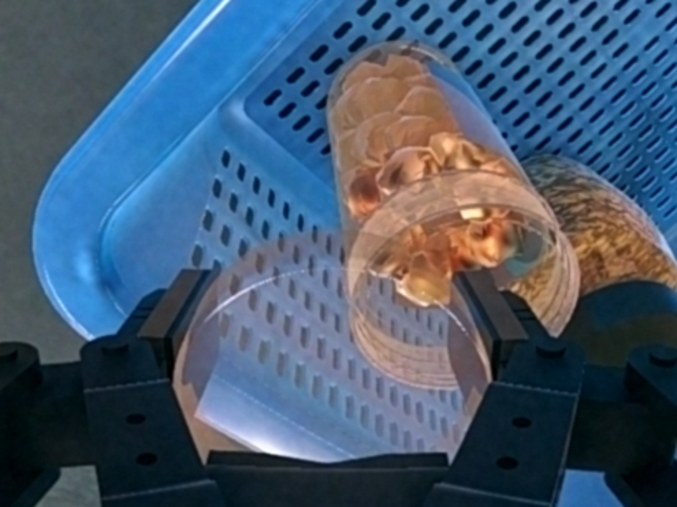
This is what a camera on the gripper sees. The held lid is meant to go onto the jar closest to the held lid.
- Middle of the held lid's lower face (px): (332, 366)
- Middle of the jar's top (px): (468, 306)
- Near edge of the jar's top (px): (452, 207)
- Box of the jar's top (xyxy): [349, 204, 580, 390]
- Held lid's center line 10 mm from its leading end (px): (332, 394)
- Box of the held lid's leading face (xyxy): [187, 228, 477, 480]
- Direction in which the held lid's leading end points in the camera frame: [0.03, -0.22, 0.97]
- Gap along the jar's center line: 27 mm
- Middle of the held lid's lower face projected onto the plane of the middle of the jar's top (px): (324, 279)
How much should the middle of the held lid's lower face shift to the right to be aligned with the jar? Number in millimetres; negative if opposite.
30
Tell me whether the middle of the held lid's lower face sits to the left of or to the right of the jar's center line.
Left
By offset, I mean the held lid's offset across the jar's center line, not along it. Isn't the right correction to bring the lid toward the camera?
No
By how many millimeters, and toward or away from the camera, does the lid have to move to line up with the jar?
17 mm away from the camera.
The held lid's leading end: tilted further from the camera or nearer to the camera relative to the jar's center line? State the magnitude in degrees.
15° further
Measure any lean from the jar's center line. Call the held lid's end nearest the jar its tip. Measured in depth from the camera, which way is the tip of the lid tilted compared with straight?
Away from the camera
